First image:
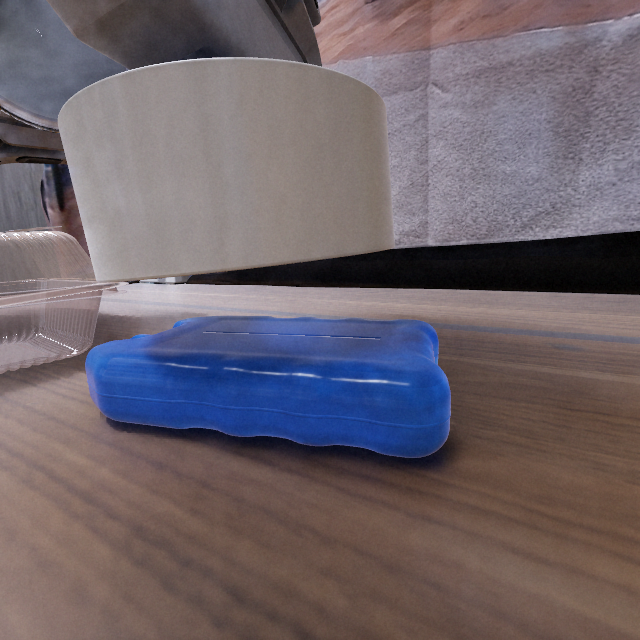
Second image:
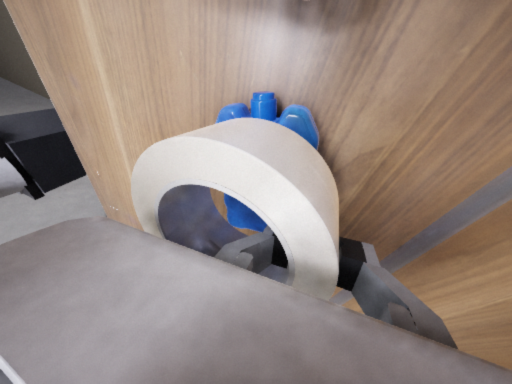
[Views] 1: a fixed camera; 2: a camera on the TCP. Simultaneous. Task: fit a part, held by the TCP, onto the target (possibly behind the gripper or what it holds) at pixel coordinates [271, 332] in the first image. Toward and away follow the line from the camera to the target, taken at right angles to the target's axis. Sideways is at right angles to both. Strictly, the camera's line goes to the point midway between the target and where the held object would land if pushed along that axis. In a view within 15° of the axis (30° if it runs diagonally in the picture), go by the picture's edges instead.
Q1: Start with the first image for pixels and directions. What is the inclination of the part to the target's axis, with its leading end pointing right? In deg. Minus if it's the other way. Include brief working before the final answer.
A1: Leading end at [255, 262]
30 mm back along its center line: [245, 188]
If it were straight, that would be at [250, 188]
The difference has a component of 5.8 px left
At about 2.49 px/mm, that's 5.8 / 2.49 = 2.3 mm
Its rear end leans asin(2.3 / 30) = 4° that way, so its leading end points right
Answer: 4
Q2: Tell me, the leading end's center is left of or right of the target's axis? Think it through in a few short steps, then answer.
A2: Leading end at [255, 262], target at [271, 332]
Gap along the axis ≈ 29.2 mm
Pushed straight on, it lands at [260, 329]
Its miss has a component of 10.5 px left
Scale that way ≈ 2.34 px/mm
Offset = 10.5 / 2.34 = 4.5 mm
Answer: left
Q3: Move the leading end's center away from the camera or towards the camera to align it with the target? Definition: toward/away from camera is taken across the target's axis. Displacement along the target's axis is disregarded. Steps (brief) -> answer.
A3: The first image: leading end at [255, 262], target at [271, 332]
The second image: leading end at [253, 200], target at [259, 187]
Let g be the gap along the axis, d the offset away from the first image's camera, and s the offset to the right in the first image
s ≈ -4.5 mm
In the first image it looks 30.3 mm out along the axis: 0.97 g + 0.22 d = 30.3
In the second image it looks 10.8 mm out along the axis: 0.62 g - 0.62 d + 0.48 s = 10.8
Solving: g = 29.3 mm, d = 8.4 mm
Answer: towards
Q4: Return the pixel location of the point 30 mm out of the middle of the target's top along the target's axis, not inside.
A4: [266, 260]
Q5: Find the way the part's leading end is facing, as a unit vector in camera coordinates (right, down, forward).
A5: [0.11, 0.97, 0.21]
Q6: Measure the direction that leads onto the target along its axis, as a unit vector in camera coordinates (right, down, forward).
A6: [0.03, 0.98, 0.19]
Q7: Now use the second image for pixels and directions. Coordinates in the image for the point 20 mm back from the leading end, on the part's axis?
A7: [241, 216]
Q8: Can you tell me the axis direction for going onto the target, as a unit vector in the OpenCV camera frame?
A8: [0.34, -0.55, 0.76]
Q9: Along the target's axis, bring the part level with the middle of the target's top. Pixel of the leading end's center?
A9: [265, 181]
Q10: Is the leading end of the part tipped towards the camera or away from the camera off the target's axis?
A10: away
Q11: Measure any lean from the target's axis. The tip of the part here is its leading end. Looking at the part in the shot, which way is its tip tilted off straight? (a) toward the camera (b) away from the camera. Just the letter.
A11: b
